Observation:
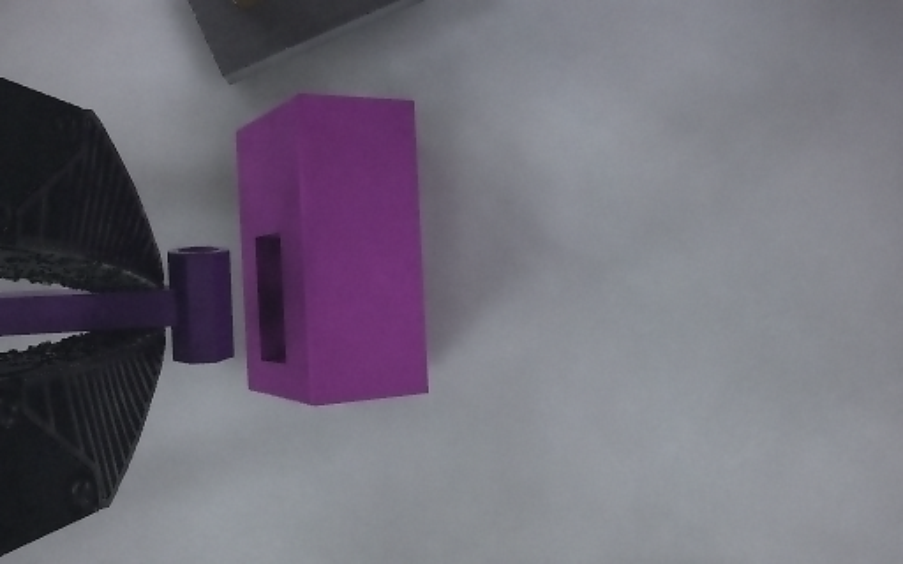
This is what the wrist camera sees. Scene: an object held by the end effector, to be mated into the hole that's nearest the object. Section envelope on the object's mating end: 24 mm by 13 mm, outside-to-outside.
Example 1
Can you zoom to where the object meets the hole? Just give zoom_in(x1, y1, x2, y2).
zoom_in(0, 94, 470, 564)
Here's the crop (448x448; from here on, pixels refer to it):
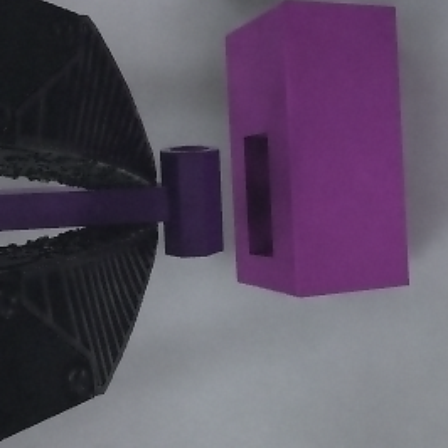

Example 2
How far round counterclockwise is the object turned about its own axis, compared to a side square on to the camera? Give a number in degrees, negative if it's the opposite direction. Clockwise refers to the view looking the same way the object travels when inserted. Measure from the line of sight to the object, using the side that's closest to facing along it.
-10

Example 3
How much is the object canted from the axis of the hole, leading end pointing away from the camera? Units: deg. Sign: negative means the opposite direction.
-14

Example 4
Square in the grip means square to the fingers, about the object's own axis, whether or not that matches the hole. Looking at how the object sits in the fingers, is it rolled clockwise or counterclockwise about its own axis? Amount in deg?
clockwise, 11°

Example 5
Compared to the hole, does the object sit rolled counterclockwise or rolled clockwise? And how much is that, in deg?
clockwise, 10°
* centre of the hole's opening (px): (257, 195)
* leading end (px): (221, 198)
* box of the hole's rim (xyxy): [243, 131, 273, 257]
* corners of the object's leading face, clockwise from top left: (218, 145), (219, 150), (224, 253), (222, 244)
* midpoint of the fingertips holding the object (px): (130, 206)
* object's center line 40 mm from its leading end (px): (34, 208)
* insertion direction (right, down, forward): [0.87, -0.04, 0.49]
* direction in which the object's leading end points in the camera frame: [0.96, -0.04, 0.26]
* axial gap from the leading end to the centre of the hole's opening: 8.5 mm
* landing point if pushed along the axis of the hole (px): (256, 197)
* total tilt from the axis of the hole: 14°
